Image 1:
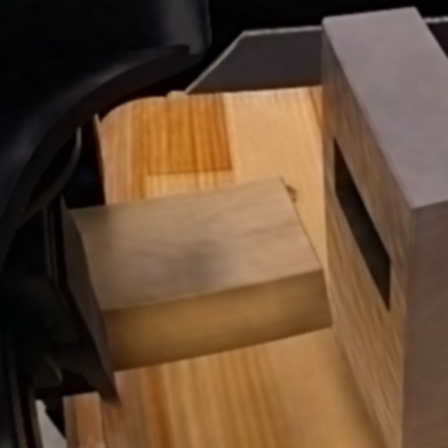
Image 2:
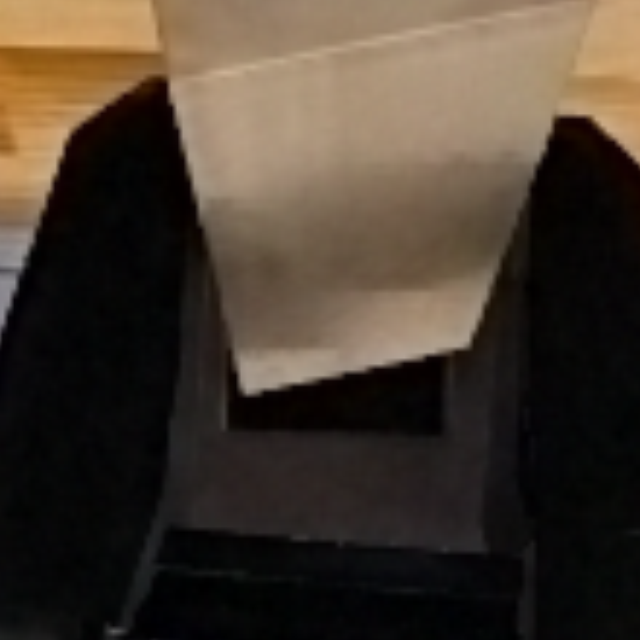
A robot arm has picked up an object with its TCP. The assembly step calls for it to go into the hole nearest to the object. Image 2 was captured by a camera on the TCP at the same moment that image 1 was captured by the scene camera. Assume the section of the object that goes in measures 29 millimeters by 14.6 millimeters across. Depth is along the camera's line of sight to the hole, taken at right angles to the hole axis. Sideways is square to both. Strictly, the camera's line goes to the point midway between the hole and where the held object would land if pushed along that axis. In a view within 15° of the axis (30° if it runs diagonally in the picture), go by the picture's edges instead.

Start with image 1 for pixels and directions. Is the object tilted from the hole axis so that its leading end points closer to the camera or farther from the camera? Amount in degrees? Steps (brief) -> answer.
If it were straight, the object would be seen about 82° from end-on
It's seen about 82° from end-on
Its rear end leans 82 - 82 = 0°
So: 0 degrees
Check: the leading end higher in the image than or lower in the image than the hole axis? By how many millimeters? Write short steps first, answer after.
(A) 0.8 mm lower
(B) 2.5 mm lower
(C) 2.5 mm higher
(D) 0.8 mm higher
Leading end at [306, 247], hole at [359, 222]
Gap along the axis ≈ 10.1 mm
Pushed straight in, it lands at [358, 236]
Its miss has a component of 13.4 px down in the image
Scale that way ≈ 5.46 px/mm
Offset = 13.4 / 5.46 = 2.5 mm
So: B
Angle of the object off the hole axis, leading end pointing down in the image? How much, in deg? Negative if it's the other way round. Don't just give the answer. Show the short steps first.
Leading end at [306, 247]
30 mm back along its center line: [146, 275]
If it were straight, that would be at [146, 275]
The difference has a component of 0.4 px up in the image
At about 5.8 px/mm, that's 0.4 / 5.8 = 0.1 mm
Its rear end leans asin(0.1 / 30) = 0° that way
So: 0
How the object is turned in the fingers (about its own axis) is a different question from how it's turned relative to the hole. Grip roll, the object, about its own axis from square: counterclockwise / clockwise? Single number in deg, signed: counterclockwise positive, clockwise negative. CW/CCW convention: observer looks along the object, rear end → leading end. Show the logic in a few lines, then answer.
Across its leading end, its midline runs from [302, 216] to [311, 277]
Square in the fingers, that would run from [305, 224] to [307, 269]
So it's rolled about 17° counterclockwise
So: 17
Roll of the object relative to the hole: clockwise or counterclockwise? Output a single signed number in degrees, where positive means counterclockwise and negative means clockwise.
14
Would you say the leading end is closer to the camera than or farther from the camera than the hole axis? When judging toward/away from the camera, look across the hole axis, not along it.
farther
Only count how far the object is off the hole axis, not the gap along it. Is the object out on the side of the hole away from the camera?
Yes
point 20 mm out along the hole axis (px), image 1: [252, 244]
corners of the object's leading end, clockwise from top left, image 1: [283, 174], [325, 266], [335, 328], [291, 233]
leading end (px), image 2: [344, 317]
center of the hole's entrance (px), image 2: [338, 371]
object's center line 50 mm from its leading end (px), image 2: [356, 181]
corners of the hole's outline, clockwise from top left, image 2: [224, 308], [455, 313], [454, 435], [219, 429]
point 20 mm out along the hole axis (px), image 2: [341, 334]
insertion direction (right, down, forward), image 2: [0.09, 0.27, 0.96]
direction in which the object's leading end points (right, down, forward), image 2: [0.09, 0.27, 0.96]
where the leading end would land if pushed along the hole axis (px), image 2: [343, 337]
